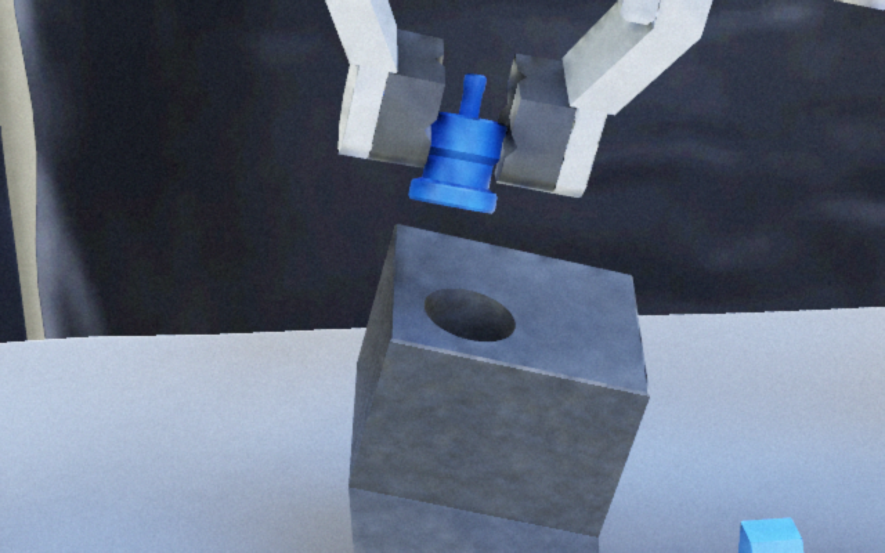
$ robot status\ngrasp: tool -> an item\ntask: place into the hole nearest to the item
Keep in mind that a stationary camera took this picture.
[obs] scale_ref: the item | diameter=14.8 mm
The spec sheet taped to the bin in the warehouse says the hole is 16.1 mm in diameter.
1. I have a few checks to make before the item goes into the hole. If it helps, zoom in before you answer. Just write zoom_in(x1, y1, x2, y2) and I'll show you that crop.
zoom_in(140, 0, 600, 460)
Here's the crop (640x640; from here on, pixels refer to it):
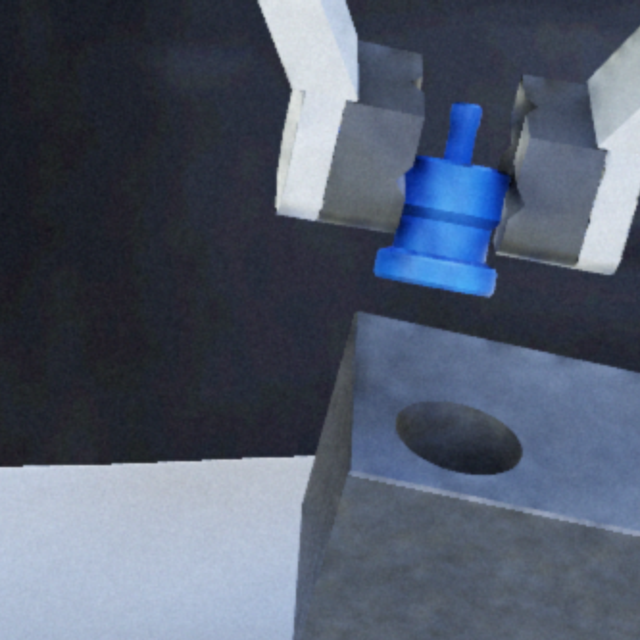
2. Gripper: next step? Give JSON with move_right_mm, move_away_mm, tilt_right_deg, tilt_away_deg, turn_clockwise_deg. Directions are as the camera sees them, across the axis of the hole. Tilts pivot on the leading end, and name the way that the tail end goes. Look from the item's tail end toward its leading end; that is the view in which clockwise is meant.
{"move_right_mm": 8.3, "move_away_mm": -4.1, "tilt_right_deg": 6, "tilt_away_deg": -27, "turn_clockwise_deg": 0}
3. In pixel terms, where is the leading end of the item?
[432, 286]
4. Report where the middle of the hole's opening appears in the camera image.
[459, 437]
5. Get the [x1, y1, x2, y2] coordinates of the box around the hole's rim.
[395, 400, 522, 475]
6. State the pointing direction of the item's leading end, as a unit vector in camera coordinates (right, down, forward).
[-0.18, 0.98, 0.05]
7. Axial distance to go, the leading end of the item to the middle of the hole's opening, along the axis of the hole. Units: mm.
17 mm
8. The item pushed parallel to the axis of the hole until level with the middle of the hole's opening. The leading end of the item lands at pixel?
[399, 402]
